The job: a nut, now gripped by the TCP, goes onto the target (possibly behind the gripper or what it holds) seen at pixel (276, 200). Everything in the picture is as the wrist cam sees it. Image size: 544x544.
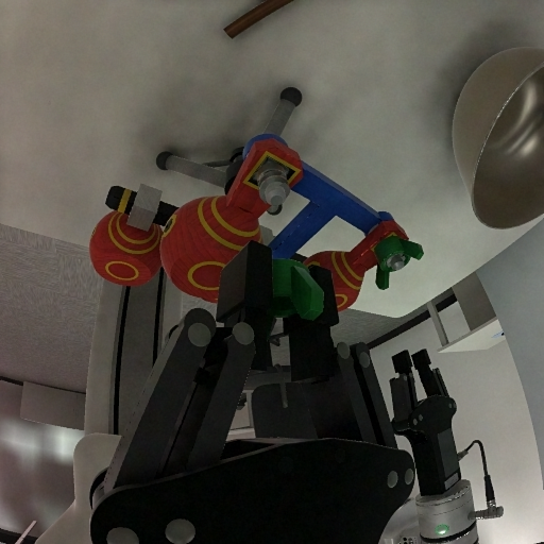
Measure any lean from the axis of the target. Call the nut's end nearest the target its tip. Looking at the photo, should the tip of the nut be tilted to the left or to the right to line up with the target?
To the left.
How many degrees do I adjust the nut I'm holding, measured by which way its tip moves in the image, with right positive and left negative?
-7.1°
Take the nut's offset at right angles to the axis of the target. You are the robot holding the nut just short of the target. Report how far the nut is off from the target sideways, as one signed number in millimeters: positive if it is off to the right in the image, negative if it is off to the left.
-3 mm
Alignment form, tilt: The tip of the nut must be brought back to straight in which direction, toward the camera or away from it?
The tip must be brought back 3.6° away from the camera.
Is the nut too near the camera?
No
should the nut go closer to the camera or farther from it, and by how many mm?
closer to the camera, 7 mm
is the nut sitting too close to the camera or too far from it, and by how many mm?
too far from the camera, 7 mm
